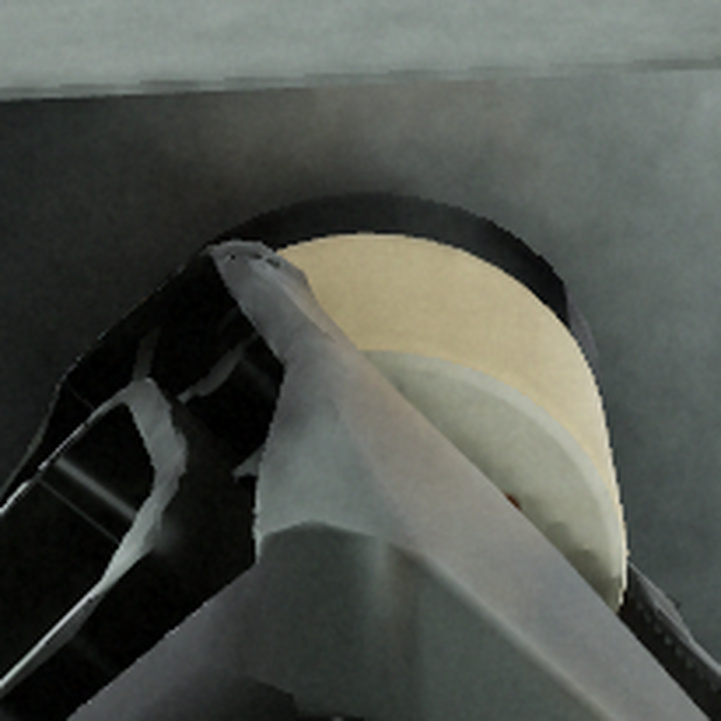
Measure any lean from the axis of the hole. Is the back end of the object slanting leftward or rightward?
It slants leftward.
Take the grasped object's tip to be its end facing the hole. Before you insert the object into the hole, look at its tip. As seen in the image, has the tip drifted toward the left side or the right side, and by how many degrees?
The right side, 9 degrees
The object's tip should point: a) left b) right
a
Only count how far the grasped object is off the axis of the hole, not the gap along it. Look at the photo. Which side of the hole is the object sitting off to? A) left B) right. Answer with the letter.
B
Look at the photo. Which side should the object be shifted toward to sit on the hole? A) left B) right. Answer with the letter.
A
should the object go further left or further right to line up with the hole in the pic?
further left
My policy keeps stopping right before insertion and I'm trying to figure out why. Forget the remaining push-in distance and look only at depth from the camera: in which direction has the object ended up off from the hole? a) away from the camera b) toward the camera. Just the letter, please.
b
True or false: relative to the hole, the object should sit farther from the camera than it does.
True
